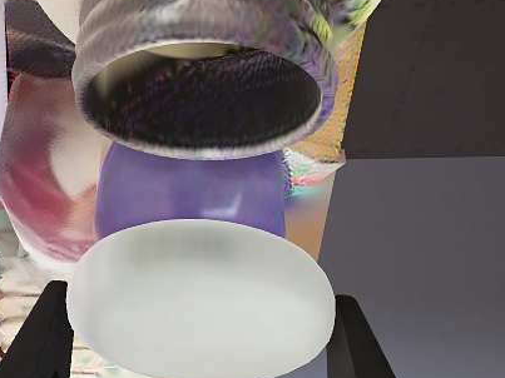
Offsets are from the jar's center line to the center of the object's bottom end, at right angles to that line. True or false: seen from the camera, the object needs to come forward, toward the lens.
True

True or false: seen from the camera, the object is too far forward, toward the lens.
False

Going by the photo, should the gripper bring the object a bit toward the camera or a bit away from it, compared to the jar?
A bit toward the camera, 23.4 mm.

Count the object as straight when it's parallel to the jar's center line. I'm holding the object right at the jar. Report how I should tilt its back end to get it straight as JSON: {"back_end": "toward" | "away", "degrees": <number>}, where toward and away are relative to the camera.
{"back_end": "away", "degrees": 12}

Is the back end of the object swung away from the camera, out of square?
No
